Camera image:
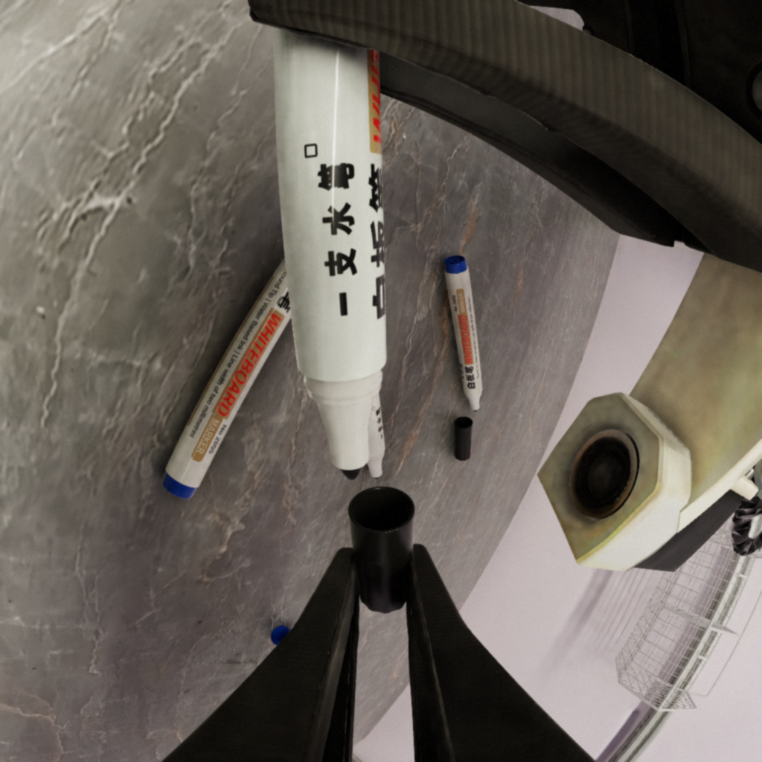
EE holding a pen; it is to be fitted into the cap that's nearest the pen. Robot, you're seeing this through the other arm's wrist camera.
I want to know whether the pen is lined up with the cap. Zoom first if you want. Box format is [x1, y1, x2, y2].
[230, 340, 480, 590]
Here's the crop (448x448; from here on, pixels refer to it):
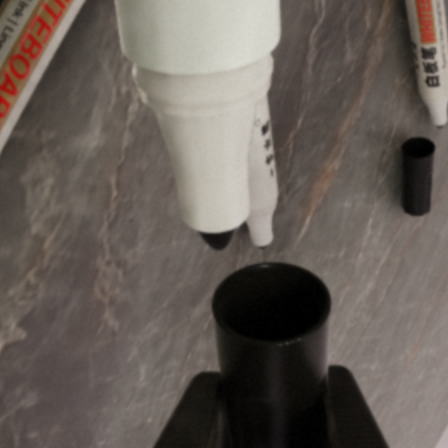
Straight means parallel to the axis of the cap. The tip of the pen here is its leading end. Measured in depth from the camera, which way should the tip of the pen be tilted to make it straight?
Toward the camera
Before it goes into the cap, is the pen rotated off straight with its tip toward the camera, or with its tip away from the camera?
It's rotated with its tip away from the camera.
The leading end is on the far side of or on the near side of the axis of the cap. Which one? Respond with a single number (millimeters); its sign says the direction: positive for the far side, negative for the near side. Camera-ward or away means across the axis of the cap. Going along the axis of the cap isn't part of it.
-3.4
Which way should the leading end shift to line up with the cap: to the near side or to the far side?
far side
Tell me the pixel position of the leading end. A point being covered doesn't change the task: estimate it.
(219, 248)
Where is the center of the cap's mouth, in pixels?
(271, 300)
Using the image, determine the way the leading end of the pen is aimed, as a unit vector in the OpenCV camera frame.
[0.03, 0.89, 0.46]
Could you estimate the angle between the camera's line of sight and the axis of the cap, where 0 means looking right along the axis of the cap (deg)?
45 degrees
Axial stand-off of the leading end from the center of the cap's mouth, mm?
11.5 mm
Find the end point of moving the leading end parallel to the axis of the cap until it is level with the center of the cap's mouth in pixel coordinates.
(226, 323)
